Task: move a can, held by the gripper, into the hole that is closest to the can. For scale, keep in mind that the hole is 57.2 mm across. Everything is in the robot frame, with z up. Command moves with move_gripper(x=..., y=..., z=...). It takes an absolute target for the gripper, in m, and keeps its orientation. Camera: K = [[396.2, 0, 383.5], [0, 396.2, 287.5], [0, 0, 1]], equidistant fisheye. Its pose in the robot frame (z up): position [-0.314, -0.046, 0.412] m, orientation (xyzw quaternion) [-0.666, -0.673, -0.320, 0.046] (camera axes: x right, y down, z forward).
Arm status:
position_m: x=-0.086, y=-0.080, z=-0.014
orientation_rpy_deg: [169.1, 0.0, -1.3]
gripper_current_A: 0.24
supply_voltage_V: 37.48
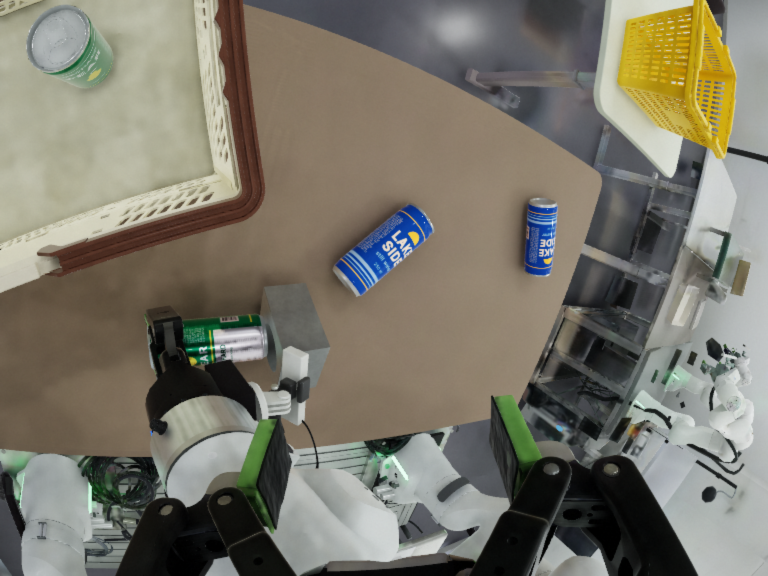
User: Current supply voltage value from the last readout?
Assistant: 37.48 V
